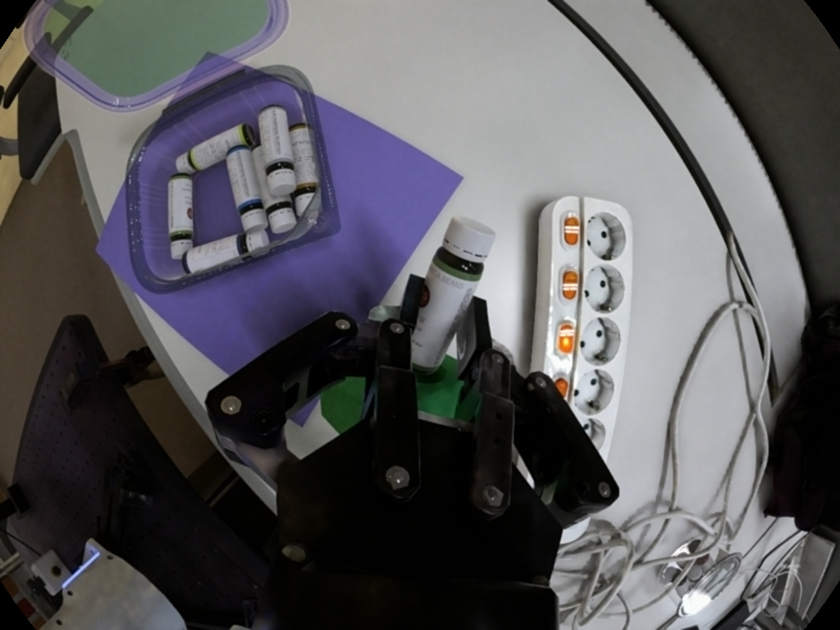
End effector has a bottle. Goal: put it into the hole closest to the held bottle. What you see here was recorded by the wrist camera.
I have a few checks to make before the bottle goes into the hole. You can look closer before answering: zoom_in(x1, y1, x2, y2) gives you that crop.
zoom_in(310, 180, 610, 480)
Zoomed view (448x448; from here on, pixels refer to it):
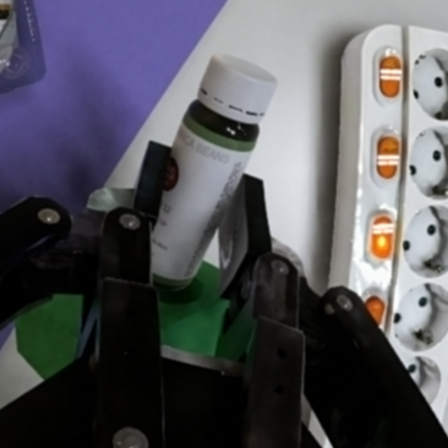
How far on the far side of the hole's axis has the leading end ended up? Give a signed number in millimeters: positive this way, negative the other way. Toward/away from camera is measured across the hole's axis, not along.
-10
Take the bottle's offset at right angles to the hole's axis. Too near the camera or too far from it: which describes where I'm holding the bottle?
Too near the camera.
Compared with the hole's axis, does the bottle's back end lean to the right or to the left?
Right
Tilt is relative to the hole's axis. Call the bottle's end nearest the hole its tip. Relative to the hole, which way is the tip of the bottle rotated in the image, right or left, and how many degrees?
Left, 15 degrees
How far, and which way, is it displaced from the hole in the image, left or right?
5 mm left
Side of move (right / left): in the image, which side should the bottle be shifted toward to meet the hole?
Right
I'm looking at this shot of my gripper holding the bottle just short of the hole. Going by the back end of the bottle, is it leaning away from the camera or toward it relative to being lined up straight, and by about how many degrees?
Toward the camera, 9°
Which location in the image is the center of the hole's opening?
[172, 286]
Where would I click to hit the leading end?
[160, 271]
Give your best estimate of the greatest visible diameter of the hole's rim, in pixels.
66
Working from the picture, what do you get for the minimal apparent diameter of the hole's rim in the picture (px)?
32
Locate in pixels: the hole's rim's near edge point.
[171, 304]
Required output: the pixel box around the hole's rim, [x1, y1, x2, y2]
[139, 271, 205, 304]
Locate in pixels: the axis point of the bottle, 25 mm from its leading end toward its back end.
[183, 215]
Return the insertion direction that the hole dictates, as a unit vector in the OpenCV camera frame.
[-0.08, 0.94, 0.35]
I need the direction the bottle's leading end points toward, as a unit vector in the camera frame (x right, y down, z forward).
[-0.32, 0.82, 0.48]
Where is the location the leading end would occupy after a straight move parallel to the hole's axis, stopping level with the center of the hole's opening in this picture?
[157, 298]
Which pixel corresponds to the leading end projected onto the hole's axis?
[174, 260]
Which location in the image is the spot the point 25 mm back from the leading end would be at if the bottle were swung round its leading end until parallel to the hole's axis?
[165, 206]
